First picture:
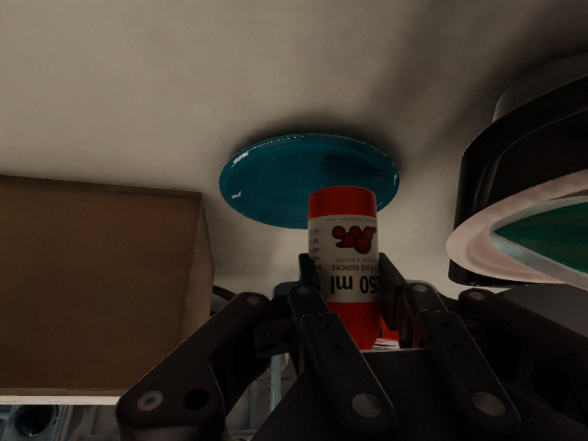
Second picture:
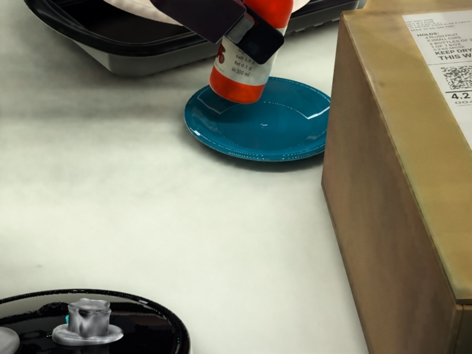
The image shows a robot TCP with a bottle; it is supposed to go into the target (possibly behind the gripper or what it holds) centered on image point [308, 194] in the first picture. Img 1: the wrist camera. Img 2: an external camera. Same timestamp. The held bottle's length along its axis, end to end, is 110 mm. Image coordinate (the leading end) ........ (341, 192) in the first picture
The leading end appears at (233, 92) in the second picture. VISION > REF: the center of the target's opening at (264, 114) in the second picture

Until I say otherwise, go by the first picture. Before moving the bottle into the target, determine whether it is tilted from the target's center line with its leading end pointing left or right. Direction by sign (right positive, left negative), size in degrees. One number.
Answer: 1
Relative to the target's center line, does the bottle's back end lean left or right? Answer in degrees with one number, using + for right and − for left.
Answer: -1
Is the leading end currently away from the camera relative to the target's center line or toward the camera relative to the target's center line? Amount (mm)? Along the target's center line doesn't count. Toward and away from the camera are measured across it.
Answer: toward, 14.3 mm
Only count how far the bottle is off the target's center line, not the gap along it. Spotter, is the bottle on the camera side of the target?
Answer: Yes
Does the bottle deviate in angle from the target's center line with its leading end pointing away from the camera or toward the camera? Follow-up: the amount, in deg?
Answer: toward, 15°
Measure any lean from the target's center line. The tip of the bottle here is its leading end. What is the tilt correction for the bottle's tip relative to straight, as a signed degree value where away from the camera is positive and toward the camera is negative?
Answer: +15°
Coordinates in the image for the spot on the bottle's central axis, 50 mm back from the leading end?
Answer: (344, 293)
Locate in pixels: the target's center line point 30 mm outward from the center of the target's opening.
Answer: (308, 244)
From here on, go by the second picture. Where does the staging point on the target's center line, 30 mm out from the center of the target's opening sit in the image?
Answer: (268, 71)
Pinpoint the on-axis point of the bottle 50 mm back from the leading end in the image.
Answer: (259, 19)
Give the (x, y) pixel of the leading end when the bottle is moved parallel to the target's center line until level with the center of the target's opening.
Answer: (232, 103)
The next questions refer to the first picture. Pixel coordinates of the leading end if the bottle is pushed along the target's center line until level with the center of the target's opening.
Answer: (340, 179)
